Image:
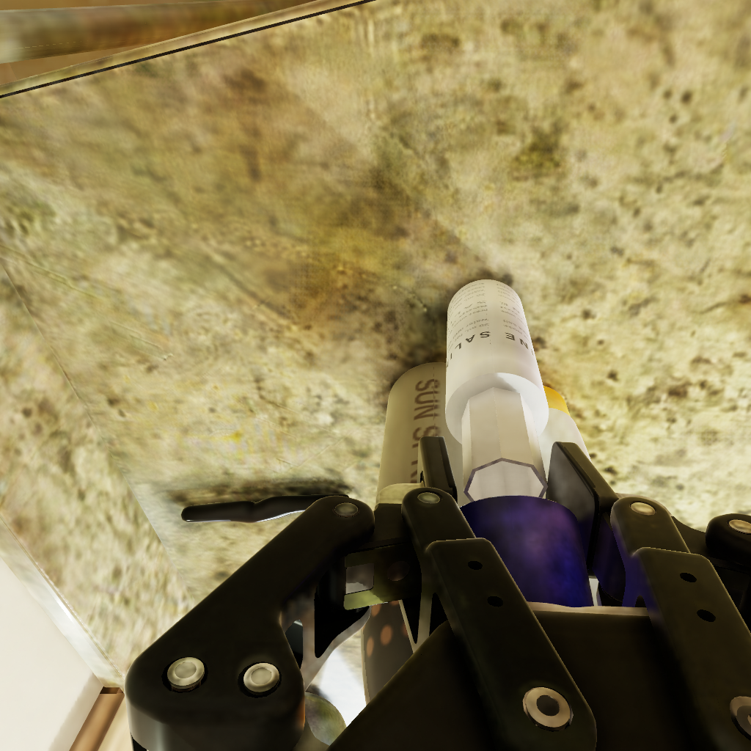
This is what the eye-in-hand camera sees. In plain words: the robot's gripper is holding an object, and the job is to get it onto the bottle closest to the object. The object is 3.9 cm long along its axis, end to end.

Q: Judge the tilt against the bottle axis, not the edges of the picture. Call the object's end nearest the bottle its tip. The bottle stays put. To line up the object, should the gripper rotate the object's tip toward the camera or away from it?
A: Rotate the tip 15° away from the camera.
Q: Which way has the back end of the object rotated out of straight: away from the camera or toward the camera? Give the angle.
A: Away from the camera, 15°
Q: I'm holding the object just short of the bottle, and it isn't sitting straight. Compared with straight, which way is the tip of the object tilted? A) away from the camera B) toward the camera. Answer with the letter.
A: B
